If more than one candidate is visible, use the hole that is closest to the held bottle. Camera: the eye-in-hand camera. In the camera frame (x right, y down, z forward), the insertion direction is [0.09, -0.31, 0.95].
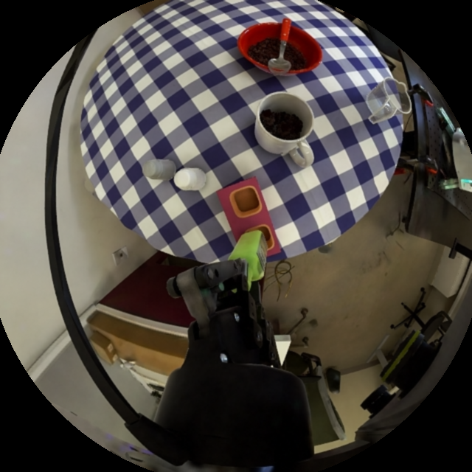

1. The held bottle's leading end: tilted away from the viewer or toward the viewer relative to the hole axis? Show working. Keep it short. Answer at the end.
Leading end at (254, 242)
50 mm back along its center line: (249, 257)
If it were straight, that would be at (254, 255)
The difference has a component of 2.1 px away from the viewer
At about 0.67 px/mm, that's 2.1 / 0.67 = 3.1 mm
Its rear end leans asin(3.1 / 50) = 4° that way, so its leading end points toward the viewer
Final answer: toward

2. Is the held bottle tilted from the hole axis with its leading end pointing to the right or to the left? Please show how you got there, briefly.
Leading end at (254, 242)
50 mm back along its center line: (249, 257)
If it were straight, that would be at (254, 255)
The difference has a component of 5.3 px to the left
At about 0.74 px/mm, that's 5.3 / 0.74 = 7.2 mm
Its rear end leans asin(7.2 / 50) = 8° that way, so its leading end points to the right
Final answer: right

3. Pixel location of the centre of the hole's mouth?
(259, 239)

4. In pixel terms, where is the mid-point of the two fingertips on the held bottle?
(244, 274)

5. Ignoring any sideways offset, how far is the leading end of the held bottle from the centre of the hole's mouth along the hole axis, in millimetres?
Can't tell exactly at this size: probably 0 to 18 mm. A closer look would settle it.
